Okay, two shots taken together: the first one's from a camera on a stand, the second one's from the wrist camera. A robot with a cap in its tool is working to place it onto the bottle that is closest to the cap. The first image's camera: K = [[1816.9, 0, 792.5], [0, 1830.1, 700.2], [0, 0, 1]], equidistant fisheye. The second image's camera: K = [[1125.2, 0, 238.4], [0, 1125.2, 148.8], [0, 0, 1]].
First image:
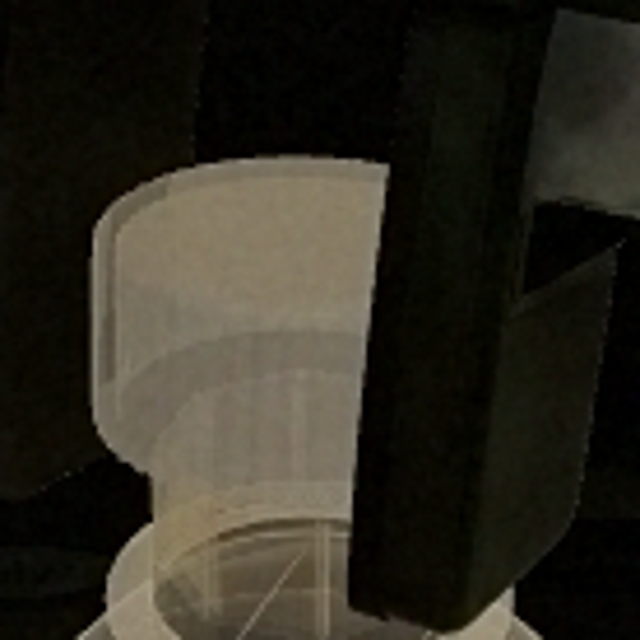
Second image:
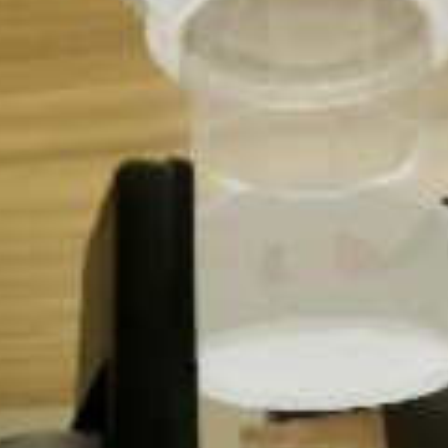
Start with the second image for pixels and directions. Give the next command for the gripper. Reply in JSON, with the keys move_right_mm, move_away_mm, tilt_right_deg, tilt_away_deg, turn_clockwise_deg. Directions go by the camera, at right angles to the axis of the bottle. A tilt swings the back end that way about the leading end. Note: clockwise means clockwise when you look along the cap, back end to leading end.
{"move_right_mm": -0.3, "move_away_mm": -6.7, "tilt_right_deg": 0, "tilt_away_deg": 2, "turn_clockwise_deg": 0}
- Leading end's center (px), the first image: [301, 405]
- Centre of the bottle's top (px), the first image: [310, 441]
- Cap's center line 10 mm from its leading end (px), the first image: [306, 270]
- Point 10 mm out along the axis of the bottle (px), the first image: [313, 319]
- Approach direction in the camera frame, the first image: [-0.16, 0.79, 0.59]
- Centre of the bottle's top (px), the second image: [308, 151]
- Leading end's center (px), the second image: [314, 240]
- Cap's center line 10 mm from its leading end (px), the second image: [319, 338]
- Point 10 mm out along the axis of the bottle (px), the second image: [312, 250]
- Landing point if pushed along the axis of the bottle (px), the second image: [312, 179]
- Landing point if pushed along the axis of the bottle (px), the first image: [299, 487]
